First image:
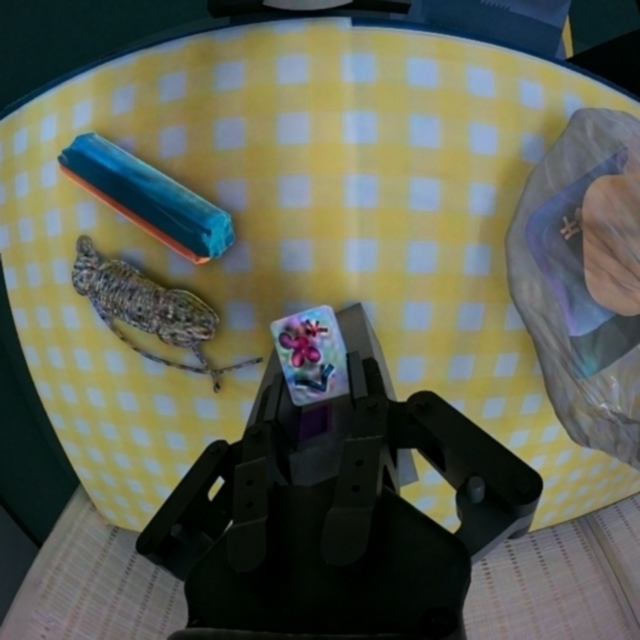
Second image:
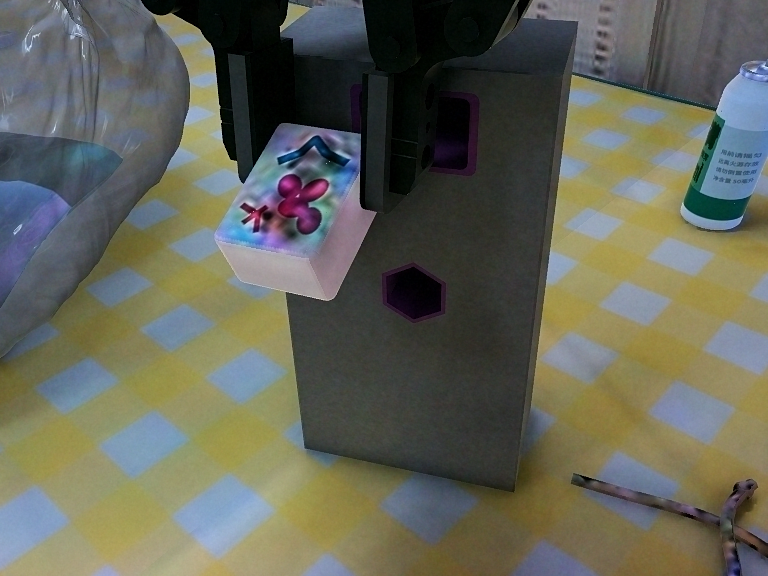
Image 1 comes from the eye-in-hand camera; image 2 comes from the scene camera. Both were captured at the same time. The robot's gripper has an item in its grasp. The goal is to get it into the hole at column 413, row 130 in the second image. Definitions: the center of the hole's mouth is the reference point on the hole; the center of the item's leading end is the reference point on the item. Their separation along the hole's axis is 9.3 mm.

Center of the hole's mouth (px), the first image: (299, 427)
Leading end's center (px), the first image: (327, 395)
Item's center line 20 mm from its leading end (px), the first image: (315, 357)
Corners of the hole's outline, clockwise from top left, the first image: (276, 423), (327, 404), (327, 430), (270, 449)
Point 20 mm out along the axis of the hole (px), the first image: (280, 398)
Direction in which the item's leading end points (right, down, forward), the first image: [0.28, 0.96, -0.03]
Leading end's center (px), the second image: (336, 152)
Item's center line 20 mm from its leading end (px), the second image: (306, 205)
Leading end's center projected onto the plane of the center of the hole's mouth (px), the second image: (347, 138)
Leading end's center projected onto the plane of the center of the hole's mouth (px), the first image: (335, 408)

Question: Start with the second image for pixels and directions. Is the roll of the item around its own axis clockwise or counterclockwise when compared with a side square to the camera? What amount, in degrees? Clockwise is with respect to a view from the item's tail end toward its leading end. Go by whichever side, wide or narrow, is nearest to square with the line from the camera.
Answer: Counterclockwise, 33.7 deg

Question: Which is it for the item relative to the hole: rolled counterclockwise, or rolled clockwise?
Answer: Counterclockwise

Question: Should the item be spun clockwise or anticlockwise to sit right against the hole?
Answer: clockwise

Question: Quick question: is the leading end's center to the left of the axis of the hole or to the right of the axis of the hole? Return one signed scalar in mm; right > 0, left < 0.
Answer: -20

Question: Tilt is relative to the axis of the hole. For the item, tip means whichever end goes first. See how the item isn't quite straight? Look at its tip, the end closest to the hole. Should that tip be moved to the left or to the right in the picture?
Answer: Left

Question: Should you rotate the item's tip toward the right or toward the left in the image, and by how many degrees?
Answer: Toward the left, 6.8°

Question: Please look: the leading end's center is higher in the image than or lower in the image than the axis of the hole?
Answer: Lower

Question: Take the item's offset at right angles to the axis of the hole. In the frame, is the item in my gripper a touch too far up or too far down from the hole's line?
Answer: down

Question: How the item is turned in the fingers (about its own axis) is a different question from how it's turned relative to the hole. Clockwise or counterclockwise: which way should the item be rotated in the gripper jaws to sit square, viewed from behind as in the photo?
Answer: Clockwise

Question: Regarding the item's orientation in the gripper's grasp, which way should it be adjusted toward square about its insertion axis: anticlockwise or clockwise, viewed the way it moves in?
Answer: Clockwise

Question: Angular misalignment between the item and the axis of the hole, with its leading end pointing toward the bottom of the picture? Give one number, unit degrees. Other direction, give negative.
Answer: -21.9

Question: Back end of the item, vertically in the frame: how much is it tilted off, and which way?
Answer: 21.9°, down

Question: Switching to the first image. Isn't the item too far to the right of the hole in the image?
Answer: Yes

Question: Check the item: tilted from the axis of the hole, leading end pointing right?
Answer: No

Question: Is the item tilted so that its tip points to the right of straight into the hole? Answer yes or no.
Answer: no
